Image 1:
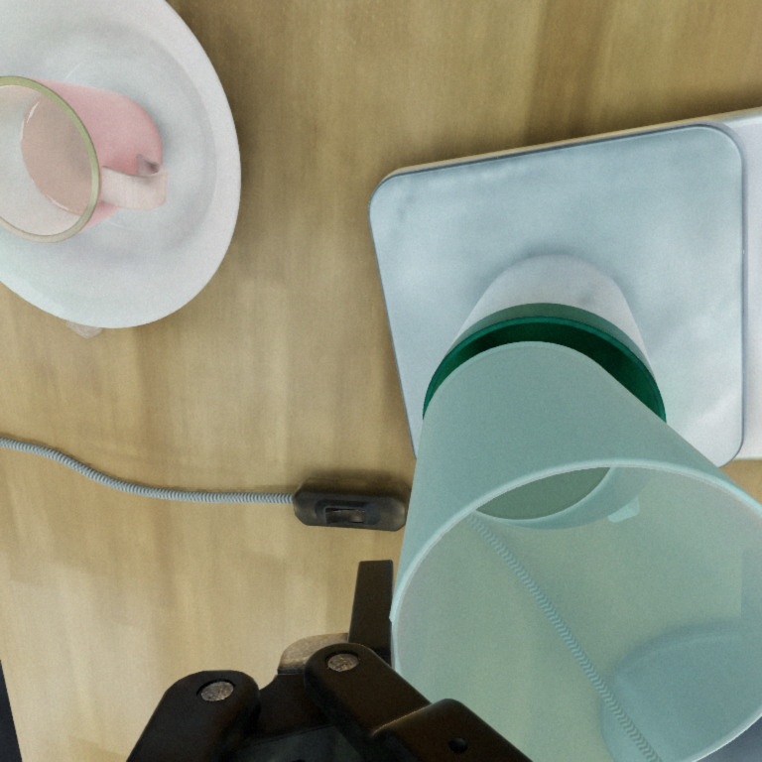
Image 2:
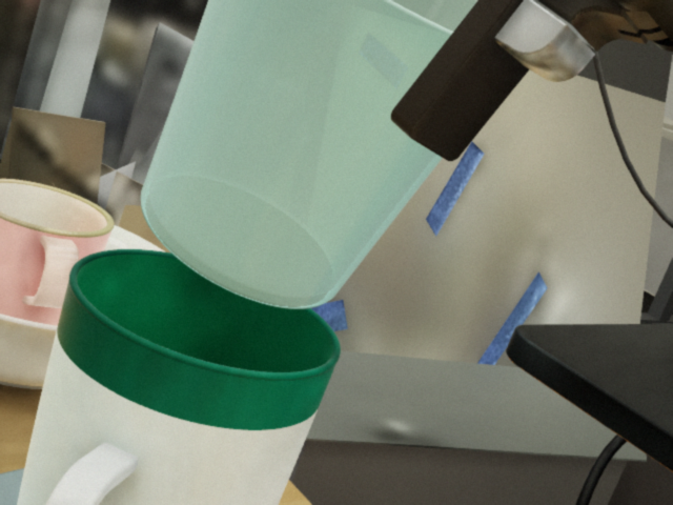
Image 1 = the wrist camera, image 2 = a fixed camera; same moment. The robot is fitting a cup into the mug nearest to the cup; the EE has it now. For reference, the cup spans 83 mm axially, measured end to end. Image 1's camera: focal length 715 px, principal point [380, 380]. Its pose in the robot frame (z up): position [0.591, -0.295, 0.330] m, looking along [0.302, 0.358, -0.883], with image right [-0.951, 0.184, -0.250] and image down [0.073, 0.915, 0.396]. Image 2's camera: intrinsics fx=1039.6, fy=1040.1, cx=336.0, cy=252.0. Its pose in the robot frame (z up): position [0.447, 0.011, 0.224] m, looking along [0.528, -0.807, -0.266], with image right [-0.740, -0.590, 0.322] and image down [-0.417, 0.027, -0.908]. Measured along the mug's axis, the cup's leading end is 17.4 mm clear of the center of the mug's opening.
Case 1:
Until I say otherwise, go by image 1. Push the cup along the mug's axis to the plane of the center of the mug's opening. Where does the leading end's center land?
[527, 409]
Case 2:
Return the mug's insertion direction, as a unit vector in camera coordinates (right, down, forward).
[0.25, -0.40, 0.88]
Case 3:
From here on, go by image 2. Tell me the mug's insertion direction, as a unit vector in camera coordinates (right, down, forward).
[-0.32, 0.91, 0.27]
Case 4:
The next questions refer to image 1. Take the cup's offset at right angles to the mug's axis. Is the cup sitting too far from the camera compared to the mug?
No
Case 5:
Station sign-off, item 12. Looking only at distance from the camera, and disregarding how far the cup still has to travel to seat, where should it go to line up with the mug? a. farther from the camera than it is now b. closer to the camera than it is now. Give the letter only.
a
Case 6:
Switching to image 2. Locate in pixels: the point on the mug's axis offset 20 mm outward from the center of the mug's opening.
[231, 238]
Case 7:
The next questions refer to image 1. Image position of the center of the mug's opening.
[539, 430]
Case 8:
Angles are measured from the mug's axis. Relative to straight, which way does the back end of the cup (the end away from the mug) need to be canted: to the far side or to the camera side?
Far side
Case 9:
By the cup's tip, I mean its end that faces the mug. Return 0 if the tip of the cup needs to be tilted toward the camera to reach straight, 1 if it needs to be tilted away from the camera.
0
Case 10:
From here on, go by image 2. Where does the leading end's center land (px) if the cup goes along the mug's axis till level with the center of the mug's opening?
[221, 300]
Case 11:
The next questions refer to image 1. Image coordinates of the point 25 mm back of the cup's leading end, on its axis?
[538, 480]
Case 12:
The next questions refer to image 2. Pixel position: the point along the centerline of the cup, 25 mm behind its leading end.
[281, 165]
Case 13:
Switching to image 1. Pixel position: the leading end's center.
[523, 435]
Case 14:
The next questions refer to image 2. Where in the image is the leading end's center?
[240, 242]
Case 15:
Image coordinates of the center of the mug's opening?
[209, 306]
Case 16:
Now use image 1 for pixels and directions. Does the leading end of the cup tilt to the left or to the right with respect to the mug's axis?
Left
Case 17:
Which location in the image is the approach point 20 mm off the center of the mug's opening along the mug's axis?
[535, 462]
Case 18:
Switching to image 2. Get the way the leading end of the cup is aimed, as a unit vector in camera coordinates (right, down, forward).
[-0.47, 0.79, 0.40]
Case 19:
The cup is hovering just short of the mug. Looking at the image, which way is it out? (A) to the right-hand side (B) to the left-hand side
A
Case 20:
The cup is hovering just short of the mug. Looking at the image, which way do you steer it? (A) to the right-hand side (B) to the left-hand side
B
